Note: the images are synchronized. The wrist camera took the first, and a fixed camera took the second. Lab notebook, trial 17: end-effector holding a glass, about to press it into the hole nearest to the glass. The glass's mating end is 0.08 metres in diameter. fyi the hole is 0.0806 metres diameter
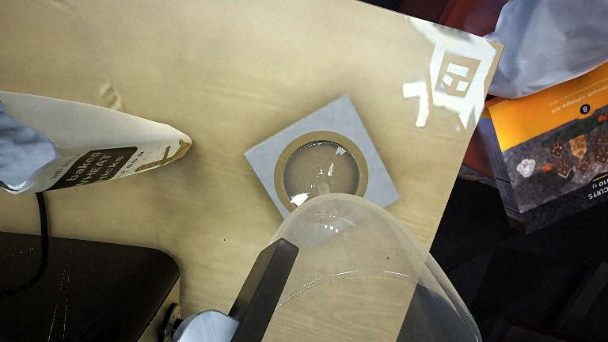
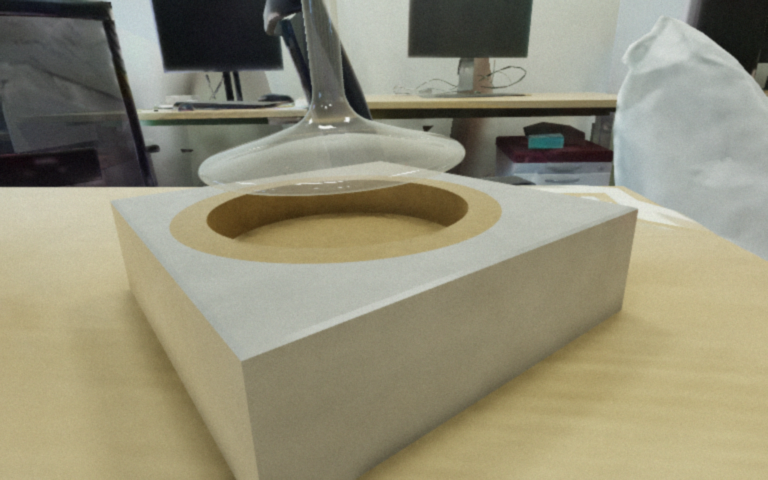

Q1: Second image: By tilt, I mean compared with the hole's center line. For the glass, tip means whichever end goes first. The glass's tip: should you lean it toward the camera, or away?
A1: toward
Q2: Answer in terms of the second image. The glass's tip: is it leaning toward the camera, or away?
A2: away
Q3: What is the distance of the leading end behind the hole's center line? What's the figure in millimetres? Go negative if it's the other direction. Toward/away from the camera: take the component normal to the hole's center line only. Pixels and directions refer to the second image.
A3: 1
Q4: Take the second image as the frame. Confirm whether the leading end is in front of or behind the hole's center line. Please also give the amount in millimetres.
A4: 1 mm behind
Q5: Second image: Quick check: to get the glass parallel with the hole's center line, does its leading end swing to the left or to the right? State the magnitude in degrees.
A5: 2° left
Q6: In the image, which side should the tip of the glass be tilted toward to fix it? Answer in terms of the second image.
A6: Left
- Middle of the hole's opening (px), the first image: (321, 178)
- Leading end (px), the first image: (322, 181)
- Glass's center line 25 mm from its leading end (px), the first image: (323, 189)
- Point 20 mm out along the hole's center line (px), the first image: (323, 183)
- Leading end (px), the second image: (334, 158)
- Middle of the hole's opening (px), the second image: (340, 204)
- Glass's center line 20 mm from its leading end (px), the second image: (328, 91)
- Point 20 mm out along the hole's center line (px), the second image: (336, 141)
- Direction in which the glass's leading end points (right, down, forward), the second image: [0.06, 0.92, 0.39]
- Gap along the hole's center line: 15 mm
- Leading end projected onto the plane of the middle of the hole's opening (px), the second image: (337, 204)
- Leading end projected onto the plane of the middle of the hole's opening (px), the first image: (320, 177)
